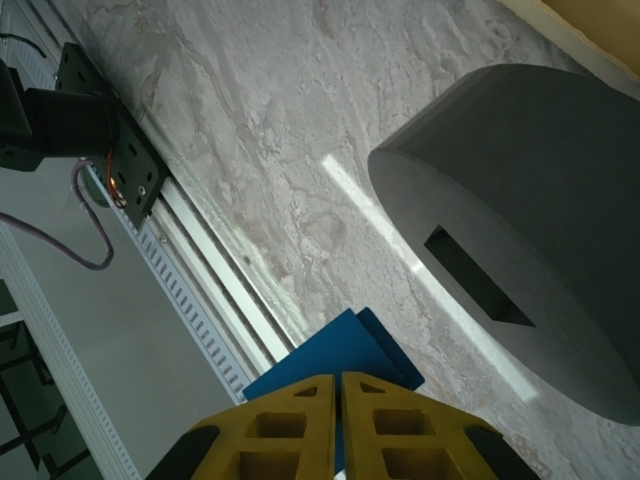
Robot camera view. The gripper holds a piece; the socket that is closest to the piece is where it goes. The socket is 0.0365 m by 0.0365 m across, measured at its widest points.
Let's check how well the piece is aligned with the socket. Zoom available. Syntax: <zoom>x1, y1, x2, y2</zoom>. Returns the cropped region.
<zoom>280, 120, 640, 480</zoom>
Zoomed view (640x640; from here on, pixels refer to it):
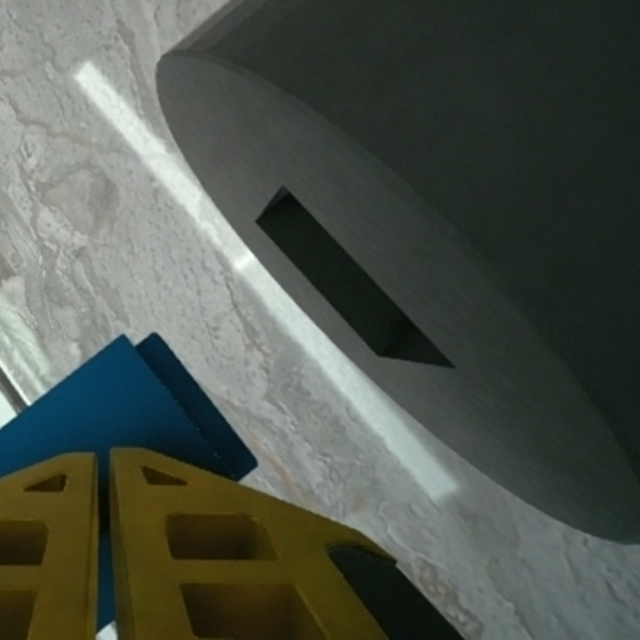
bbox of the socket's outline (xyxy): [254, 184, 457, 369]
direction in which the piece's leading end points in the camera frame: [0.80, -0.60, 0.08]
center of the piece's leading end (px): (198, 393)
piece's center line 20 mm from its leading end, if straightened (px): (113, 463)
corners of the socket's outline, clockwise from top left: (283, 184), (457, 369), (377, 356), (254, 221)
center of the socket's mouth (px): (335, 280)
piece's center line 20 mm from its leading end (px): (111, 463)
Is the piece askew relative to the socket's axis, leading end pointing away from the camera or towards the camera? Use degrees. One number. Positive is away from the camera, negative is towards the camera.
+6.0
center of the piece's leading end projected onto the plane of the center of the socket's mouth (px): (337, 279)
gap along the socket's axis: 32 mm
